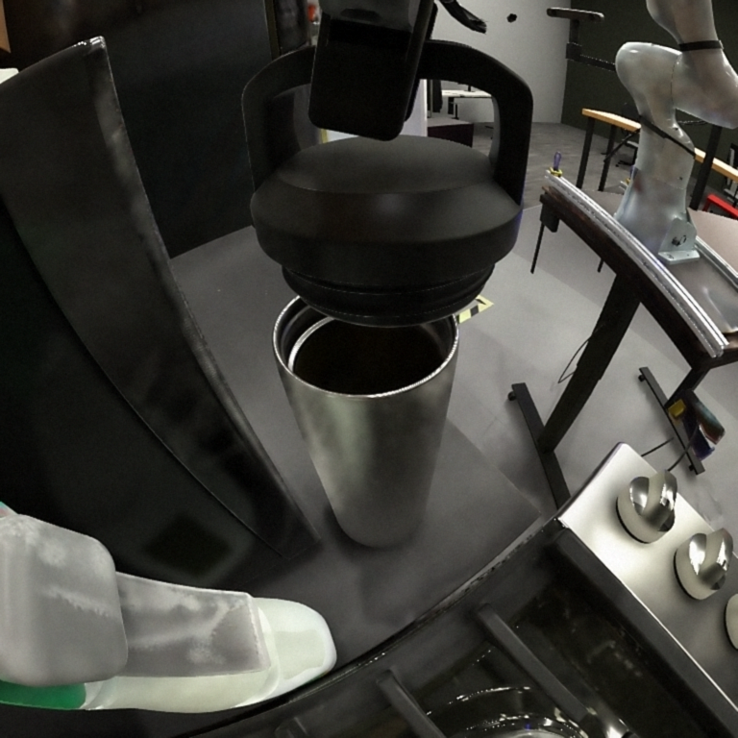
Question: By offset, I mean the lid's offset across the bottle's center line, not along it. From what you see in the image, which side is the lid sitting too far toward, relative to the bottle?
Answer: The right
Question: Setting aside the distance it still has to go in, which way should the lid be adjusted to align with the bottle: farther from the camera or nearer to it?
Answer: Farther
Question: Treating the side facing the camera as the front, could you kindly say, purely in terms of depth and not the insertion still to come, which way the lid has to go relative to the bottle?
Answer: Toward the back
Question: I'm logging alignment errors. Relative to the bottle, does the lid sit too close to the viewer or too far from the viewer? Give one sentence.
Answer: It sits too close to the viewer.
